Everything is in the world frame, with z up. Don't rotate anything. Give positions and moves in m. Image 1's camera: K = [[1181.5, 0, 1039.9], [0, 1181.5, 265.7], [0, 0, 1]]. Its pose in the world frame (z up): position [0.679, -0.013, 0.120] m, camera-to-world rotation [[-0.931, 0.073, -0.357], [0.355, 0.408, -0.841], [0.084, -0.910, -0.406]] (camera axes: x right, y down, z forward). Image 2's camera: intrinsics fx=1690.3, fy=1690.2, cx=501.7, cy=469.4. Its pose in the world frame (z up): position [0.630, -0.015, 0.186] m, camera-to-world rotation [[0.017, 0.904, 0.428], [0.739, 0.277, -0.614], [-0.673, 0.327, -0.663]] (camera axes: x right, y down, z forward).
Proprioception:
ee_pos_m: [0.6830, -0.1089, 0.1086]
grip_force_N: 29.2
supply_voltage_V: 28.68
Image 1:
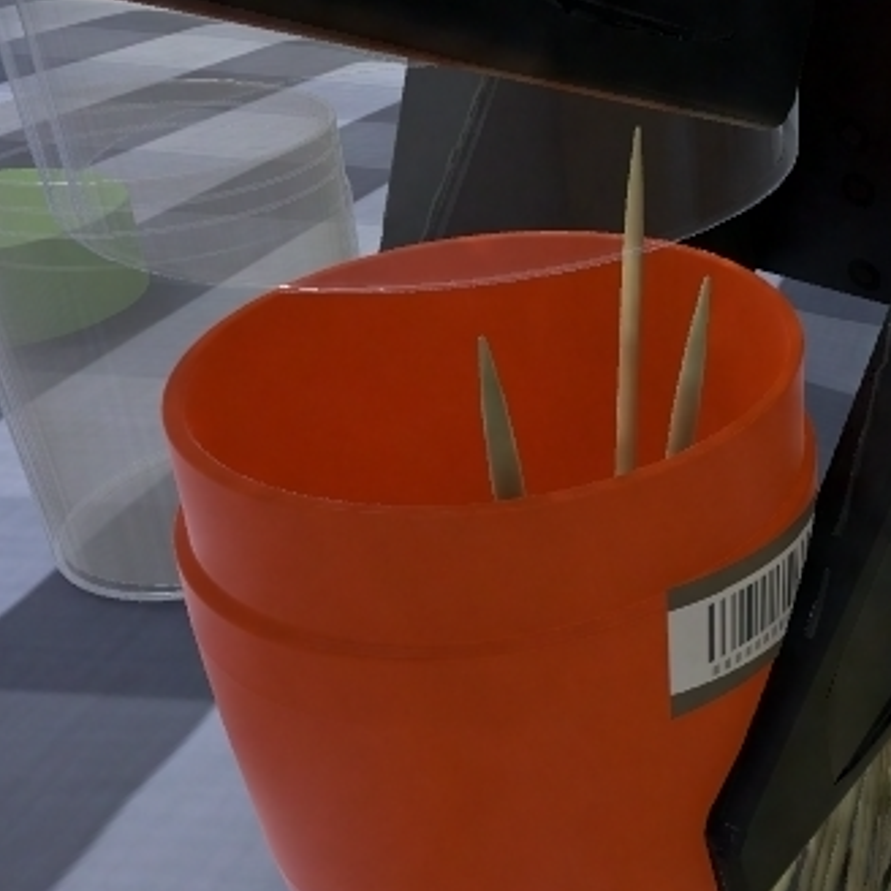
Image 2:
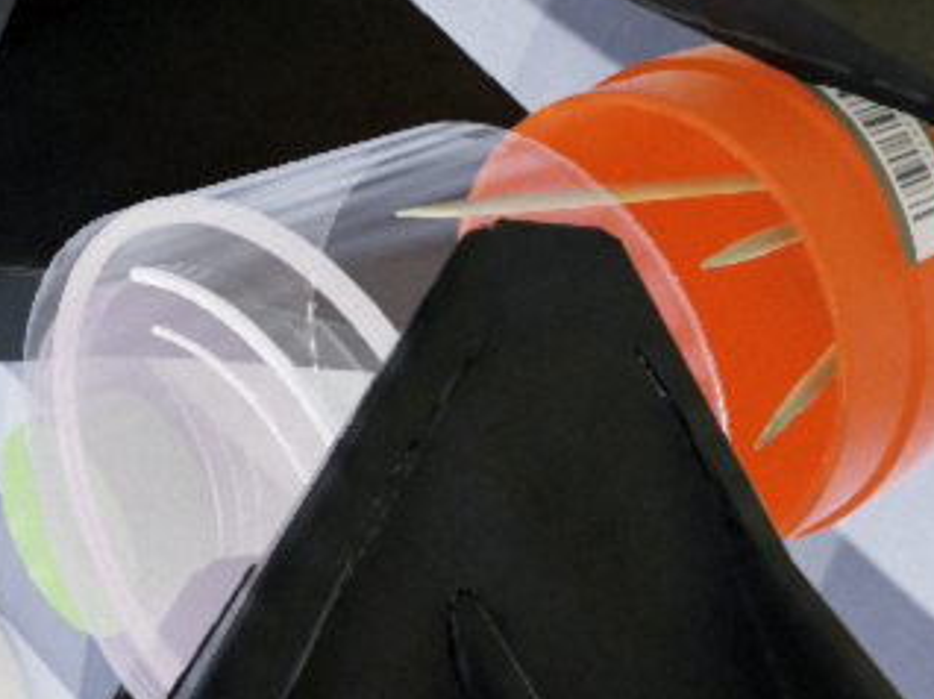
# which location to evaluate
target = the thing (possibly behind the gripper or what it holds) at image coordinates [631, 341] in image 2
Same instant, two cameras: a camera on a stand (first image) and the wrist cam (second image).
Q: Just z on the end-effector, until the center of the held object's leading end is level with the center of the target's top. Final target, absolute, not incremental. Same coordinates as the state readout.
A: [0.6830, -0.1089, 0.0939]
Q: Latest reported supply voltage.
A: 28.68 V
